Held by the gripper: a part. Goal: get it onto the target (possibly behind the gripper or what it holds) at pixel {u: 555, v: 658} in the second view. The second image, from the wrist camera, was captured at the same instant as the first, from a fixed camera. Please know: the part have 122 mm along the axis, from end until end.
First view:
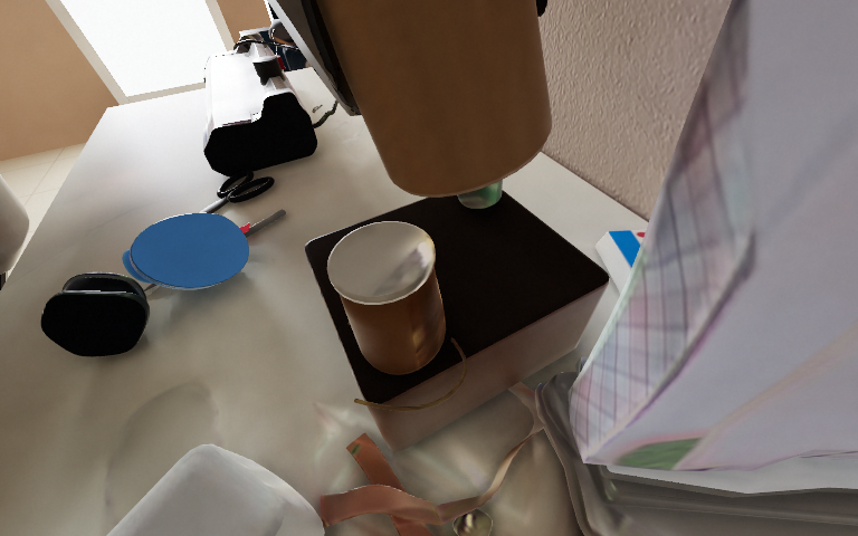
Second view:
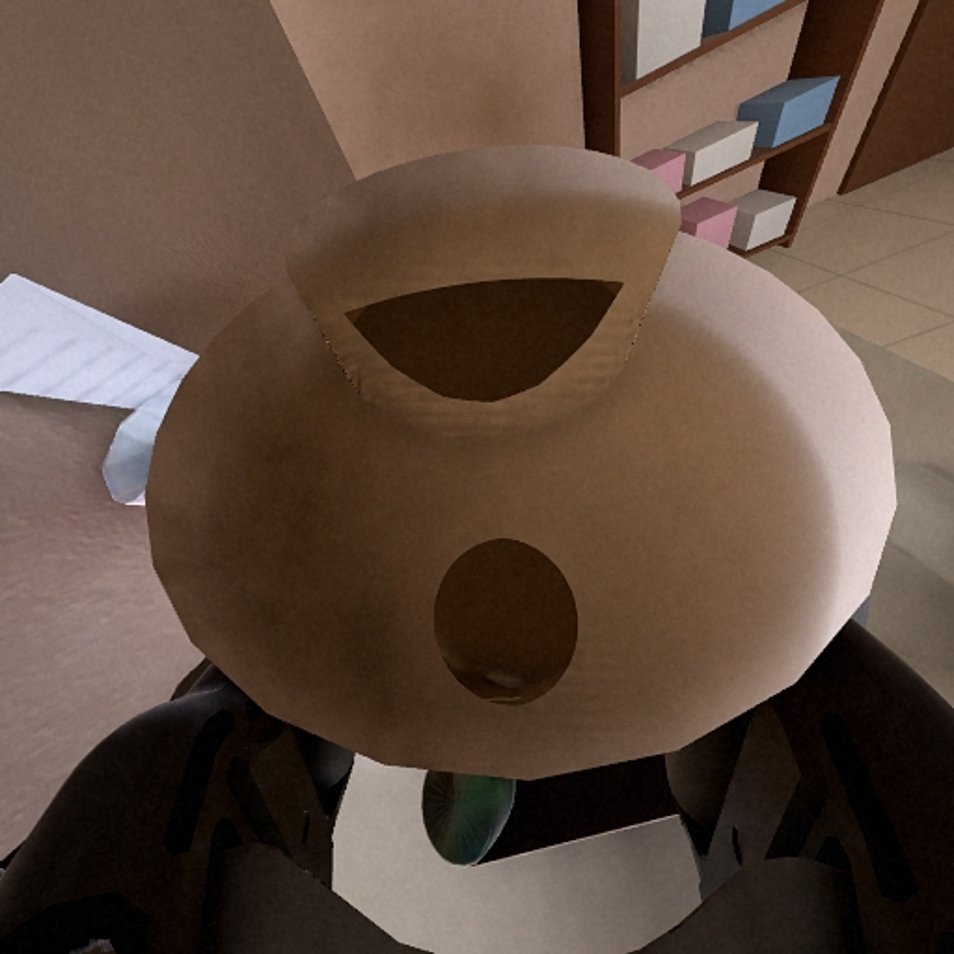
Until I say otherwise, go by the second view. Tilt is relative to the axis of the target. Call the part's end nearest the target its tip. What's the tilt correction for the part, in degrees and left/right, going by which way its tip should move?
14.4° right
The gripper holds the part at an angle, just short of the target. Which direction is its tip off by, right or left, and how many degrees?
Left, 14.4 degrees
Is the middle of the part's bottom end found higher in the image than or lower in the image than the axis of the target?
higher
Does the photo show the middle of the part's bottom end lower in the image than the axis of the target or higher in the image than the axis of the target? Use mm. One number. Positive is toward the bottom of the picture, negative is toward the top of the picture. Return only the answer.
-16
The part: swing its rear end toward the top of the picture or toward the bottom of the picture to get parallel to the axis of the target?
up
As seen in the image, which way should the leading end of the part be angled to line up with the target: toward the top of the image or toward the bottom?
bottom
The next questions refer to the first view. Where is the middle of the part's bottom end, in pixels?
[466, 150]
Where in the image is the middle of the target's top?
[444, 258]
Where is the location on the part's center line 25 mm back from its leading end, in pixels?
[449, 90]
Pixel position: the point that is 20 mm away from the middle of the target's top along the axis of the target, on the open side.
[443, 234]
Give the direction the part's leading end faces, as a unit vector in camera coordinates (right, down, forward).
[0.33, 0.68, 0.66]
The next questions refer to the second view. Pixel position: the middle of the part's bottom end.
[502, 588]
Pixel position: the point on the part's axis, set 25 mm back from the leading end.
[501, 573]
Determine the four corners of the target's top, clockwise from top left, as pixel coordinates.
[420, 590], [626, 512], [807, 783], [450, 874]
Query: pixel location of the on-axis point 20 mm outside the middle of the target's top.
[550, 653]
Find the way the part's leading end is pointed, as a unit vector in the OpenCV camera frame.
[0.09, 0.51, 0.86]
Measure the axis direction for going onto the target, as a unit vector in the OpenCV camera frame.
[0.33, 0.57, 0.75]
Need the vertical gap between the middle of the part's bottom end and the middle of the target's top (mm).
79 mm
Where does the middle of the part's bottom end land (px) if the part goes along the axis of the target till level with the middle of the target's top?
[538, 627]
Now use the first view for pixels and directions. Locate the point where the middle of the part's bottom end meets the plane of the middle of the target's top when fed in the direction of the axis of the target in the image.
[464, 273]
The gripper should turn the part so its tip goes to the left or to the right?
So the tip goes to the left.
